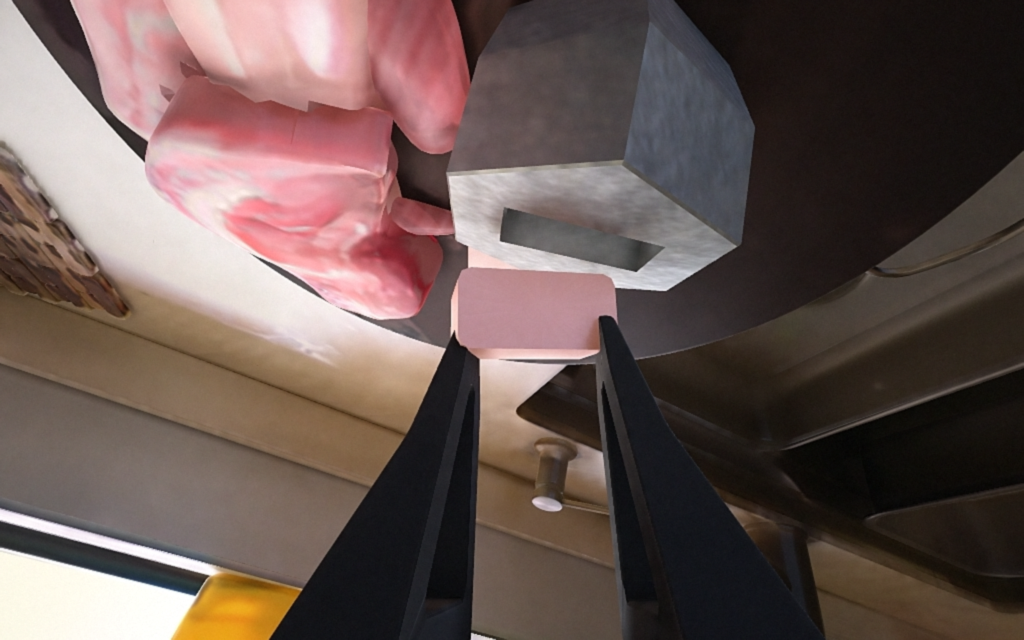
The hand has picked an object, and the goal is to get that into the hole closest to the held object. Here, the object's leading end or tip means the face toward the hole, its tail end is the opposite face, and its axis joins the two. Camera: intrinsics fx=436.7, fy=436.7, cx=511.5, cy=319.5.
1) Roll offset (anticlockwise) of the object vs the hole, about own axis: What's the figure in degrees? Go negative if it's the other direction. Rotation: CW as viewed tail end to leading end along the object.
-8
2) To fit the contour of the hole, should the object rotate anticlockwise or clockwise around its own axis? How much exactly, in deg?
8° anticlockwise
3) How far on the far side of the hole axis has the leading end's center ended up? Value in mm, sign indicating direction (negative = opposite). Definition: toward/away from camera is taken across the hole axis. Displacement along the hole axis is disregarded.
2.9
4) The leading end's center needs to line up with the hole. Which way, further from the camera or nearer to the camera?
nearer
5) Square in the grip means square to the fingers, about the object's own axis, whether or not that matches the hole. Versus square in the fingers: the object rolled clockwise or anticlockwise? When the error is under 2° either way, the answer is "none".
clockwise
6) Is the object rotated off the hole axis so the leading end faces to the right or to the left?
left
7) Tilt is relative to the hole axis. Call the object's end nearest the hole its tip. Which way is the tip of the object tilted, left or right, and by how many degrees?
Left, 14 degrees
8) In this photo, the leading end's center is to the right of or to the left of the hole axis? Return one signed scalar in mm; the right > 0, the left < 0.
-9.8
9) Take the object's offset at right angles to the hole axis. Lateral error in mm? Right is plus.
-9.8 mm
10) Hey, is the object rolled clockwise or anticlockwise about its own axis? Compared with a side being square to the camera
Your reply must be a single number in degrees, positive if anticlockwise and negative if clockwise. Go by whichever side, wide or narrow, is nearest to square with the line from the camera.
-15
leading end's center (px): [528, 282]
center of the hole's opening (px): [575, 243]
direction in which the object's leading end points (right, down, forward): [-0.02, -0.98, 0.20]
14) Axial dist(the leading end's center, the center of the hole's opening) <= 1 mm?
no
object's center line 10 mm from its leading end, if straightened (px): [520, 318]
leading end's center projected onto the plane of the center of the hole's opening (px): [538, 240]
